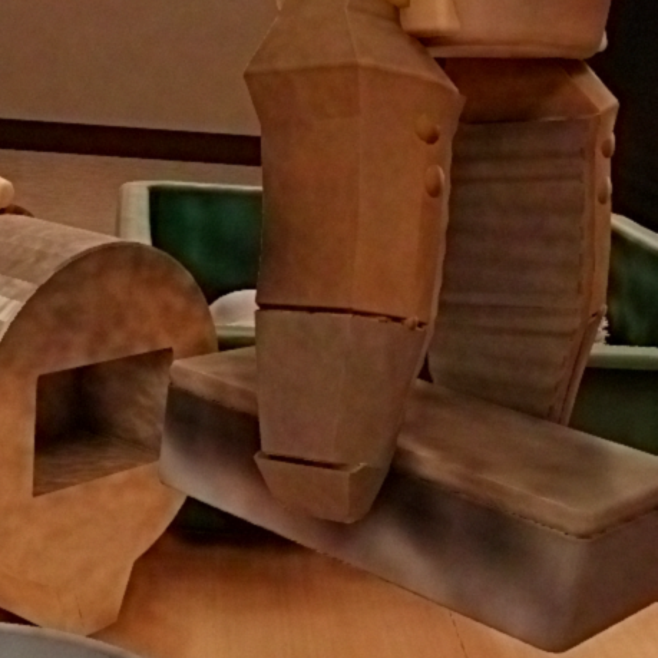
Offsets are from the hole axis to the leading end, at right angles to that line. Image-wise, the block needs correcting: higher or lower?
Lower

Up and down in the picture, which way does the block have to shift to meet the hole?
Down

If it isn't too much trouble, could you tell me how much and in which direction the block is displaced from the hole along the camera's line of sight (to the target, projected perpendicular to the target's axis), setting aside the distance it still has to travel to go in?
6.1 mm away from the camera

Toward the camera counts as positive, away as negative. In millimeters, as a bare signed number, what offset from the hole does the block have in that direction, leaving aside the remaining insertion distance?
-6.1

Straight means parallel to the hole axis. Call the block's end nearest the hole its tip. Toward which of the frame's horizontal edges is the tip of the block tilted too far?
Toward the top edge
